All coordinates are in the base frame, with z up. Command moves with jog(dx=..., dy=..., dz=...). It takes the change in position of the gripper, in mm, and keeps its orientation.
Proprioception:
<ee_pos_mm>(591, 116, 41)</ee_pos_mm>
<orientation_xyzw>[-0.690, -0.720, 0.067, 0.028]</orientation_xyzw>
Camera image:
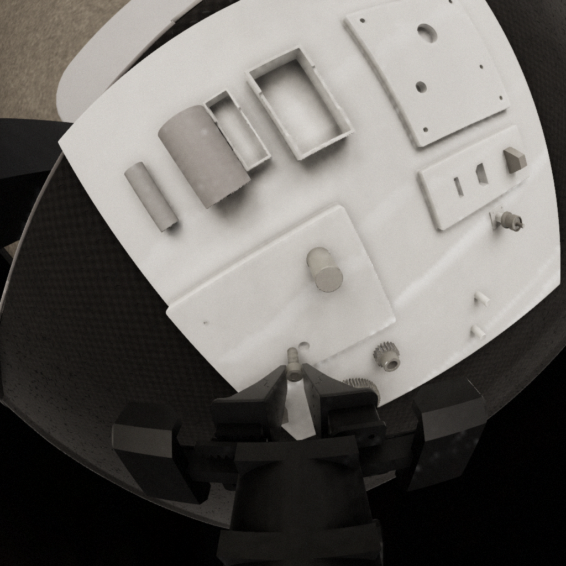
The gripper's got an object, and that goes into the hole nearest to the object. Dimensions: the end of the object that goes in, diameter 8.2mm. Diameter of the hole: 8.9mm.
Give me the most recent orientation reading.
[-0.690, -0.720, 0.067, 0.028]
